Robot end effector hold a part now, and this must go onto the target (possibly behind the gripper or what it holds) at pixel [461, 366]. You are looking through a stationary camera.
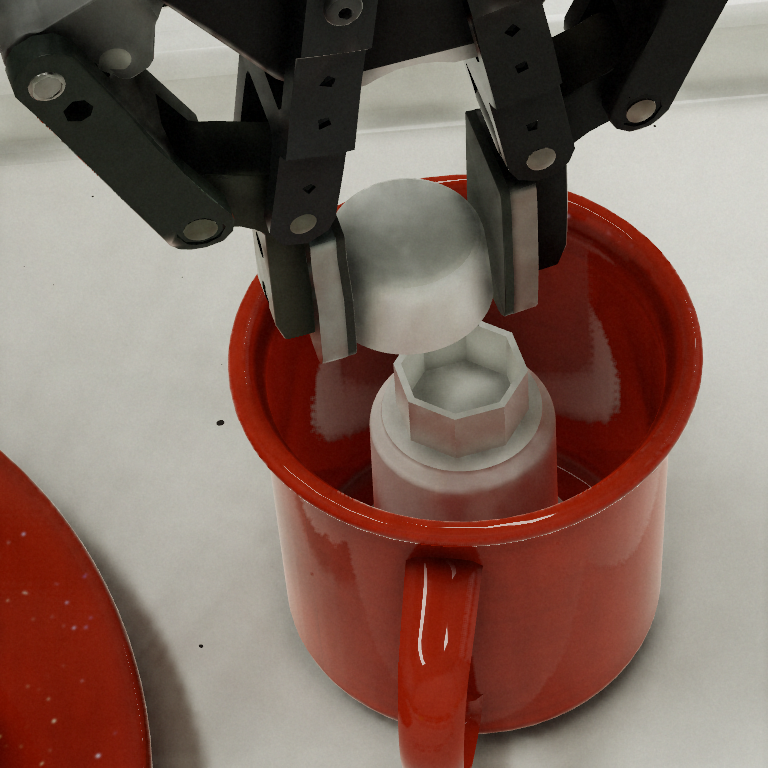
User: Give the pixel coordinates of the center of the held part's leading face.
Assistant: [408, 287]
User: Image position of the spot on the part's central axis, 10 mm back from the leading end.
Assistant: [405, 253]
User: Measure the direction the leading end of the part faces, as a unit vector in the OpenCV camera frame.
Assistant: [0.06, 0.62, 0.79]
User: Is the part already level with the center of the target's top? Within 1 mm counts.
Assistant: No
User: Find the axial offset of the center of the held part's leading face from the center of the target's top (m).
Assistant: 0.030
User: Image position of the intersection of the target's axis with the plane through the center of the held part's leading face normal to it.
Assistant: [457, 266]
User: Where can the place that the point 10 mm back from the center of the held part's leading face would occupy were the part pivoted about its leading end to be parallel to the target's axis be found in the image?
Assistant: [406, 252]
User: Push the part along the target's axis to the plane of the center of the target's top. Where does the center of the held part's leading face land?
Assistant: [414, 387]
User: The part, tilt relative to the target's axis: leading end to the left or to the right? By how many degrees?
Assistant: 1° right
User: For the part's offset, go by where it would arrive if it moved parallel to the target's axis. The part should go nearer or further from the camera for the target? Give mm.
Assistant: Further, 5 mm.
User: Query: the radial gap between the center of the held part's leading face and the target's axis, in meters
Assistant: 0.011
